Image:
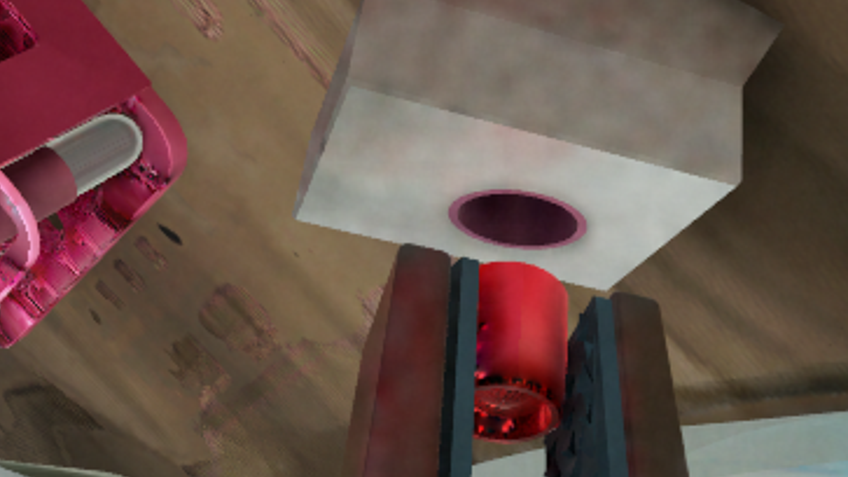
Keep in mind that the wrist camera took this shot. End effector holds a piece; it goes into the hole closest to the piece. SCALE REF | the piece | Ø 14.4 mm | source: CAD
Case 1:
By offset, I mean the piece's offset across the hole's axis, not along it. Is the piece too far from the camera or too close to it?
Too close to the camera, by 7.4 mm.
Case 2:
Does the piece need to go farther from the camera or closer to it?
Farther from the camera, by 7.4 mm.
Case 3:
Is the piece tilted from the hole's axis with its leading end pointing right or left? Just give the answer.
left
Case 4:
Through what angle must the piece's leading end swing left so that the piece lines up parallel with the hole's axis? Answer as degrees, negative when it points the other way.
-2.6
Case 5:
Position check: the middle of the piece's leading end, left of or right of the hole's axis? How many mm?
right, 0.1 mm
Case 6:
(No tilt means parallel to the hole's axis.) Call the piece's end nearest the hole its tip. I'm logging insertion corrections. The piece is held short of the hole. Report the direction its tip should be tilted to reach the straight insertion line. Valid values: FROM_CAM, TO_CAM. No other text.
TO_CAM
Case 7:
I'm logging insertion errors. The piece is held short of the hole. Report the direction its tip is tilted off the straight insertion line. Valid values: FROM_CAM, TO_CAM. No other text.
FROM_CAM
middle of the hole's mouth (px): (517, 221)
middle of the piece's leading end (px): (509, 295)
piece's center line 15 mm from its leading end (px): (502, 404)
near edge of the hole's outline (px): (520, 194)
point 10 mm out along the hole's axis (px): (509, 290)
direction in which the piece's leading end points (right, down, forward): [0.05, -0.71, 0.70]
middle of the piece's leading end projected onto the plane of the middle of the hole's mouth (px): (520, 197)
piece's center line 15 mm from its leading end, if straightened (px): (495, 417)
